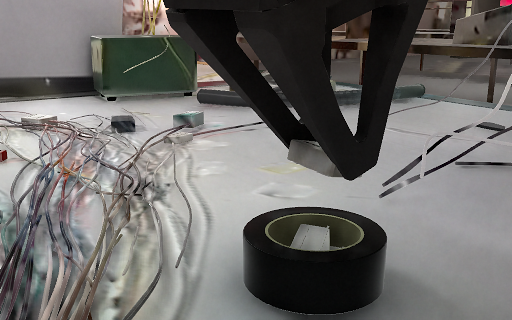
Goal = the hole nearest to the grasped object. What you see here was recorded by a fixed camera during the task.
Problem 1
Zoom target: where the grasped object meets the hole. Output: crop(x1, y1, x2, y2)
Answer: crop(210, 70, 440, 300)
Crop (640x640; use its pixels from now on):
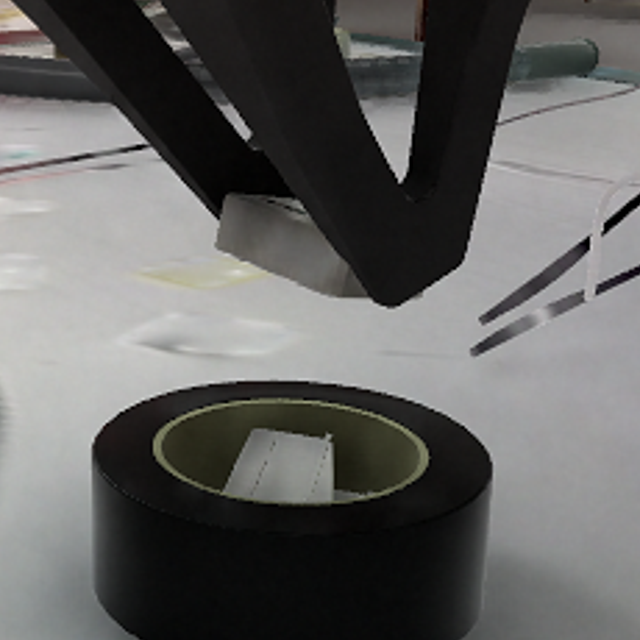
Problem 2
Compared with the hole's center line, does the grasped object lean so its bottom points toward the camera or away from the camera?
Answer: toward
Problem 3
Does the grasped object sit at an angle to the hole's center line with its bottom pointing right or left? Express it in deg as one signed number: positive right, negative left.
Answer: -10
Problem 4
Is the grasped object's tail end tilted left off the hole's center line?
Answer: no
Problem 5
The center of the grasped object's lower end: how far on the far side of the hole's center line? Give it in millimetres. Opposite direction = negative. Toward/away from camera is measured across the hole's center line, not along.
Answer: 2.6
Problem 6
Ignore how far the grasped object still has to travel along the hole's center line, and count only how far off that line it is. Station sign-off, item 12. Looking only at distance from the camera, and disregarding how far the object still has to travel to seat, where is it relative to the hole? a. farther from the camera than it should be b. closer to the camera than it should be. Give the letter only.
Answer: a
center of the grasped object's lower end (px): (320, 276)
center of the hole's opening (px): (289, 446)
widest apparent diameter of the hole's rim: 259 px
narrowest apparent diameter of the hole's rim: 99 px
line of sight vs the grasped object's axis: 81 deg
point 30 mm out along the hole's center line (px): (295, 246)
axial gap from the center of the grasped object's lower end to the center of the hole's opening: 25.0 mm
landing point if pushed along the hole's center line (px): (315, 441)
